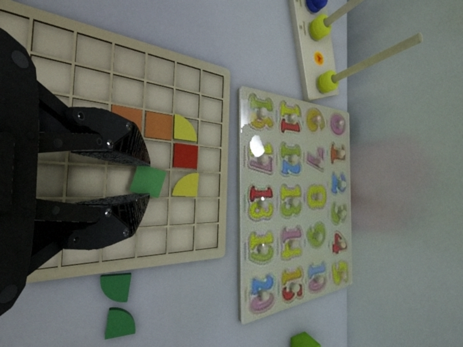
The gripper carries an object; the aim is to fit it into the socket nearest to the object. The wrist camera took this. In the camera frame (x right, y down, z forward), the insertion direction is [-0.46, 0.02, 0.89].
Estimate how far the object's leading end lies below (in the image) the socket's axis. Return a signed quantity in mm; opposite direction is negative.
-2.5

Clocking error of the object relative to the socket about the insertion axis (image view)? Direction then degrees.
CW 15 deg

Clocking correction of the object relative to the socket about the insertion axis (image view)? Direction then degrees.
CCW 15 deg

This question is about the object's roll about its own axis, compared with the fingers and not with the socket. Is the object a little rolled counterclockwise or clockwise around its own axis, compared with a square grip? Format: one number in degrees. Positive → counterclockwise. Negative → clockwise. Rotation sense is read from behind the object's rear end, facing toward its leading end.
-16

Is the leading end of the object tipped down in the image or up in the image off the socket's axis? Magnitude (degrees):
Unclear from this view: somewhere between 44° up and 6° down. A closer look or another angle would help.

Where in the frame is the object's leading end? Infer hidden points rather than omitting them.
[147, 181]

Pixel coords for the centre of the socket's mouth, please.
[155, 183]

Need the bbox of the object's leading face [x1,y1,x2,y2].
[128, 163, 165, 198]

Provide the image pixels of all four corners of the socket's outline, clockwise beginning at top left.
[141, 168], [170, 170], [168, 196], [140, 196]

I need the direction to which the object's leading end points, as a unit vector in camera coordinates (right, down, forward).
[-0.55, 0.04, 0.83]

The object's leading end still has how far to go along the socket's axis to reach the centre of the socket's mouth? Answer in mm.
Hard to tell when looking along the axis: probably 2 to 25 mm. A side view would settle it.

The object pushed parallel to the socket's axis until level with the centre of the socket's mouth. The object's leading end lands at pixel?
[146, 180]

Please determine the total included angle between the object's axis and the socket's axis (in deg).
6
